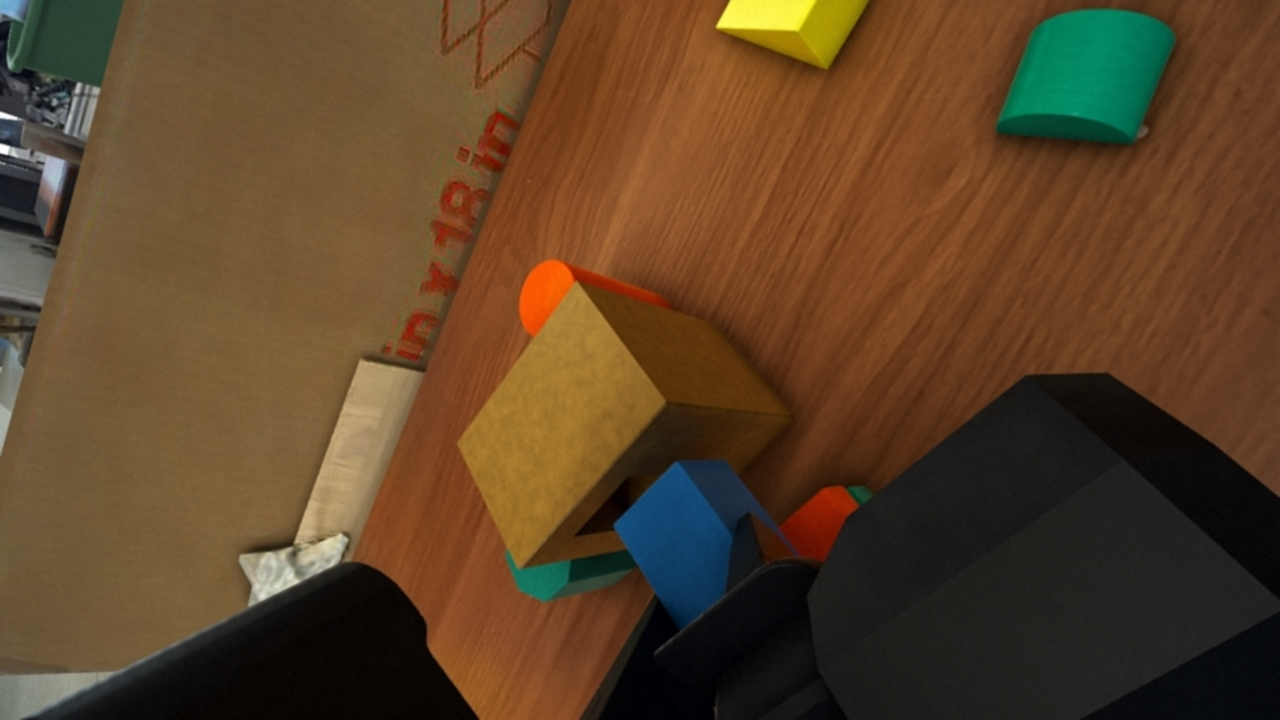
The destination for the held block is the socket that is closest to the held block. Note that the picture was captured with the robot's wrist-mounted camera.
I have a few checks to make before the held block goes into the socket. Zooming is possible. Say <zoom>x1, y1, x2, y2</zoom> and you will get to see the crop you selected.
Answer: <zoom>470, 270, 810, 610</zoom>
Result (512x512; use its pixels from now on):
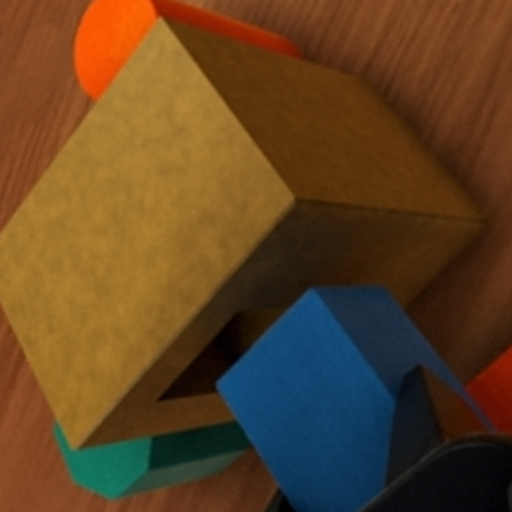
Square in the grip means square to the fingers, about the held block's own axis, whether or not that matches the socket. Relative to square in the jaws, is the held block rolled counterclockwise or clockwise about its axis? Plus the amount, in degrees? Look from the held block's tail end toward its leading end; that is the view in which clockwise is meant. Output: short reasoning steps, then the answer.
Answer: Across its leading end, its midline runs from (256, 376) to (349, 284)
Square in the fingers, that would run from (257, 376) to (348, 284)
So it's rolled about 1° clockwise
So: Clockwise, 1 degree
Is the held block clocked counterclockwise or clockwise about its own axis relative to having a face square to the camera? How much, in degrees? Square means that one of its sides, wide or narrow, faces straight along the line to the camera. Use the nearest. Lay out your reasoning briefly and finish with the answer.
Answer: Across its leading end, its midline runs from (256, 376) to (349, 284)
Square to the camera, that would run from (242, 374) to (359, 289)
So it's rolled about 27° counterclockwise
So: Counterclockwise, 27 degrees
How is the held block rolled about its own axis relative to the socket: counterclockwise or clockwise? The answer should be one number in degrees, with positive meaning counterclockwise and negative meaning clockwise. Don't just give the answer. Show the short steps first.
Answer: Across its leading end, its midline runs from (256, 376) to (349, 284)
Matched to the socket, that would run from (258, 375) to (347, 284)
So it's rolled about 3° clockwise
So: -3
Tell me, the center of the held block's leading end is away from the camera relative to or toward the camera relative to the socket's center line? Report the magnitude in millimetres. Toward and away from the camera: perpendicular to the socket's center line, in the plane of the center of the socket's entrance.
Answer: Toward, 14.7 mm
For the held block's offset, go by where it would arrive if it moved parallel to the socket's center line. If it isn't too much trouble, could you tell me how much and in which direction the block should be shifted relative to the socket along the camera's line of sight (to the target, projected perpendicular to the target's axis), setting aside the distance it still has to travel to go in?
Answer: 14.7 mm away from the camera
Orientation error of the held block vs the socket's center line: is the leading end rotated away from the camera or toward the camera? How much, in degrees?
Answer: Toward, 3 degrees
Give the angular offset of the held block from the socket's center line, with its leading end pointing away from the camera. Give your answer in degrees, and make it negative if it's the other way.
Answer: -3
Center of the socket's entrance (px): (243, 352)
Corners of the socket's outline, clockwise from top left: (238, 310), (325, 306), (246, 388), (155, 401)
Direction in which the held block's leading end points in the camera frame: [-0.54, -0.70, 0.46]
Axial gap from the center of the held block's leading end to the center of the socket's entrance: 8.6 mm
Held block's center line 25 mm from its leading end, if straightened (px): (376, 441)
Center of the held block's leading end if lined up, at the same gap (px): (264, 386)
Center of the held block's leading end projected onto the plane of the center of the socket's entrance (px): (278, 297)
